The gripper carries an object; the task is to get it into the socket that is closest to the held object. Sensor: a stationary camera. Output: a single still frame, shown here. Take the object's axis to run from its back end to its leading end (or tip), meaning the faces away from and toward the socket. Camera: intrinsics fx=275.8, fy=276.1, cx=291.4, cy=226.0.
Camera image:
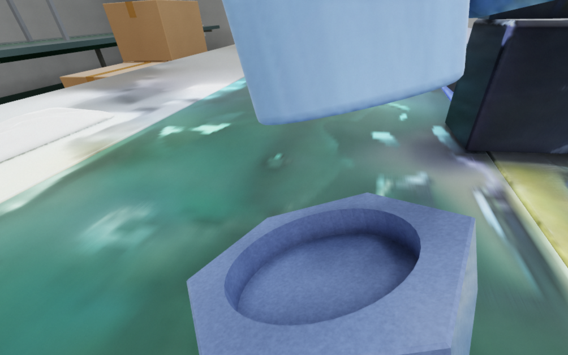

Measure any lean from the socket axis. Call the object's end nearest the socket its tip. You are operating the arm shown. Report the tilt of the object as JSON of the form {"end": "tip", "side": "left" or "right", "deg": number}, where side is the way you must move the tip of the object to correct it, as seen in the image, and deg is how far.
{"end": "tip", "side": "right", "deg": 4}
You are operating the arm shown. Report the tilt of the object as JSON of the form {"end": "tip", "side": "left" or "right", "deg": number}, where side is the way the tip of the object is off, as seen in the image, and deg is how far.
{"end": "tip", "side": "left", "deg": 4}
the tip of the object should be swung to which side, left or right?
right
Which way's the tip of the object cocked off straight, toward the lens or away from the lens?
Away
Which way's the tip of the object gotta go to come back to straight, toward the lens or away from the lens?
Toward
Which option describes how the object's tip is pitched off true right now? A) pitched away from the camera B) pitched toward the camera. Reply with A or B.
A
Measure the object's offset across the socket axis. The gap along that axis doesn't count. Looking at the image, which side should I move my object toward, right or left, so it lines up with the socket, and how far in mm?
Left, 19.7 mm
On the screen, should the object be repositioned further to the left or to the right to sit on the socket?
It should be repositioned further to the left.
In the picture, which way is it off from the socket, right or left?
right
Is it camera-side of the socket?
No.
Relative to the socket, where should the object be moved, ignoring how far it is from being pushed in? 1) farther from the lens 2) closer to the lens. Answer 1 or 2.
2
